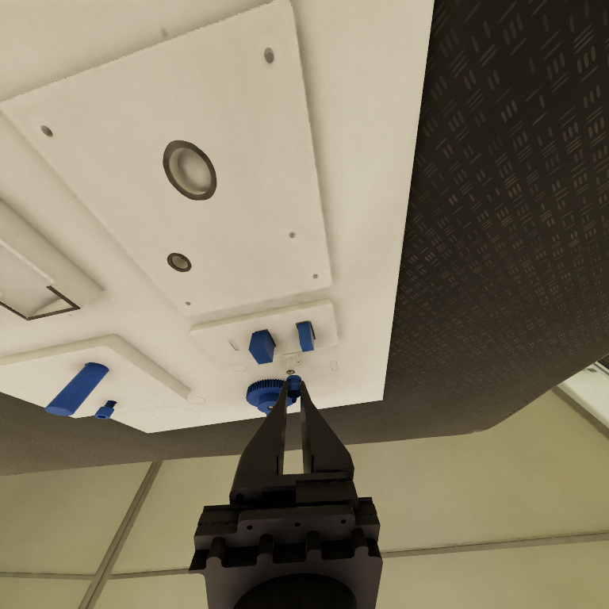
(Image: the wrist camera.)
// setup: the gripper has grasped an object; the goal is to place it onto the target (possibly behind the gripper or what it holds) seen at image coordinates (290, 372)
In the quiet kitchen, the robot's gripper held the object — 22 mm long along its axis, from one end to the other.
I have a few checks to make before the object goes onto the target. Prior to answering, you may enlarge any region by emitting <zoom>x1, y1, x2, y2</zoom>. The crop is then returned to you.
<zoom>240, 340, 340, 440</zoom>
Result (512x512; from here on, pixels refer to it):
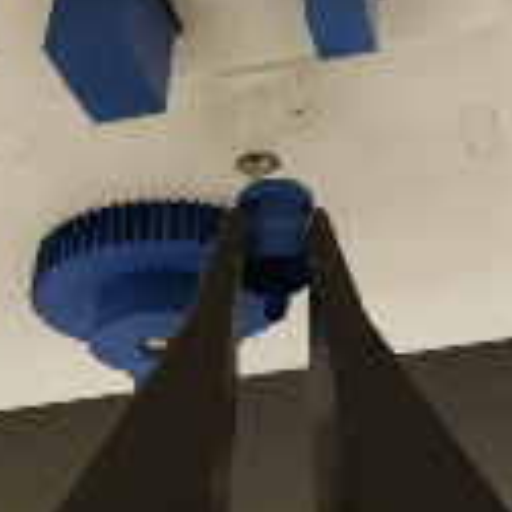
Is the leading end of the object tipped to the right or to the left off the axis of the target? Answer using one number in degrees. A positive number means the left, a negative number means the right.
-1
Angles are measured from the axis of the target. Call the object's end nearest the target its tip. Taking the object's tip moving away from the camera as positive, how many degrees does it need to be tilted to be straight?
-7°
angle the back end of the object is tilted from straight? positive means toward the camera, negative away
+7°
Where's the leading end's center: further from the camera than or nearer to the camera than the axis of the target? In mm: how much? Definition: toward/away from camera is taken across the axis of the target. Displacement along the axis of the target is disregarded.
2.4 mm further
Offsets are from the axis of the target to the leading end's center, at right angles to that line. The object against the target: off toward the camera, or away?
away
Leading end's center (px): (275, 200)
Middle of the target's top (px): (257, 167)
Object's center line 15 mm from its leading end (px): (274, 276)
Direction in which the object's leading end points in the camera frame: [-0.04, -0.54, 0.84]
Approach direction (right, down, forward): [-0.05, -0.64, 0.76]
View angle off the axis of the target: 60 degrees
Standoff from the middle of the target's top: 5.4 mm
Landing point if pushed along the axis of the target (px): (275, 173)
